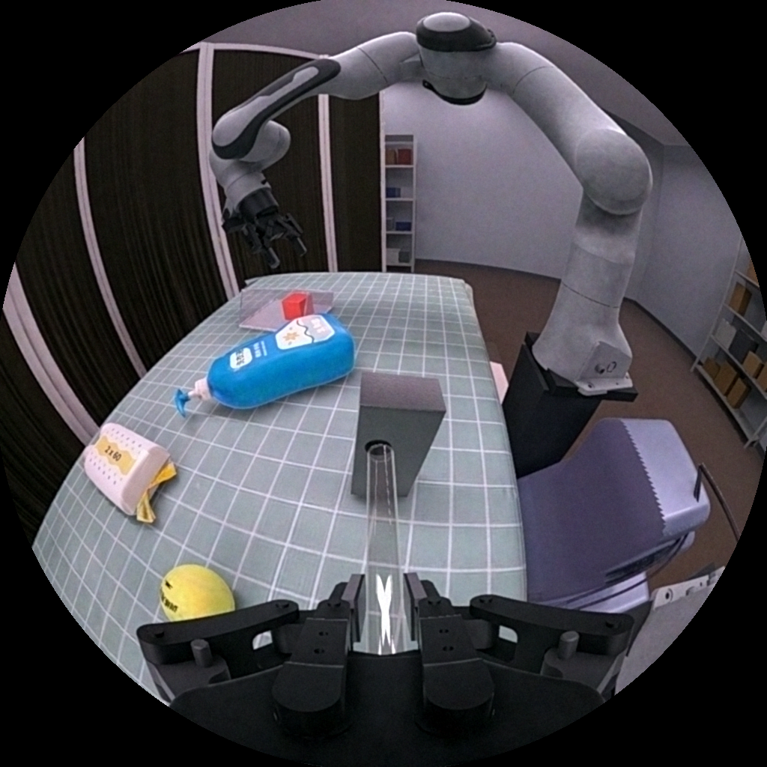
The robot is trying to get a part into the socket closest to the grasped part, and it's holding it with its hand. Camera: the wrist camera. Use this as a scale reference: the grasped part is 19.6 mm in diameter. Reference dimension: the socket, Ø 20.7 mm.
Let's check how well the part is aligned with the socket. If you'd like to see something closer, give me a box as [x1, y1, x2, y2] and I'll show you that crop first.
[340, 420, 490, 570]
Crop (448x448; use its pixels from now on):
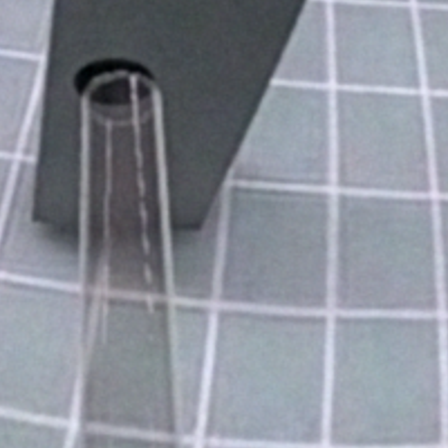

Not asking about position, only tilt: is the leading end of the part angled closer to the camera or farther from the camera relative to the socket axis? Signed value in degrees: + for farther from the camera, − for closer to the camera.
7.1

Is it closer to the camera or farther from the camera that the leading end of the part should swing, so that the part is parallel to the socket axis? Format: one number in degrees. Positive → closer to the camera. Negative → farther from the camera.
7.1

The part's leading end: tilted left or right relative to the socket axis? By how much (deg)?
0.6° left

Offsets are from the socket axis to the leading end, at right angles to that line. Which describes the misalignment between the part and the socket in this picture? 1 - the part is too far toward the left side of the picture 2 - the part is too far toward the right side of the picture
2

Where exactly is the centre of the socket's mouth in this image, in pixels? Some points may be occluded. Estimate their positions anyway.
x=114, y=82

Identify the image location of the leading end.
x=121, y=98

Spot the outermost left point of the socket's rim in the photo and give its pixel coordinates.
x=73, y=82

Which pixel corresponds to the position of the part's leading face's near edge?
x=121, y=71

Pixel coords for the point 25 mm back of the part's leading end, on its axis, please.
x=123, y=178

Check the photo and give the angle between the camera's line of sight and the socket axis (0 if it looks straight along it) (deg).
54.0

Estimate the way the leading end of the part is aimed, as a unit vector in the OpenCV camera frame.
[-0.03, -0.55, 0.84]

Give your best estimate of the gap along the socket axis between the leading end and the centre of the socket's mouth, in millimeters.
4.7

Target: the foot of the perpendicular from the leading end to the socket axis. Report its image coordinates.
x=114, y=98

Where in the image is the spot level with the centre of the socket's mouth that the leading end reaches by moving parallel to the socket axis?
x=121, y=83
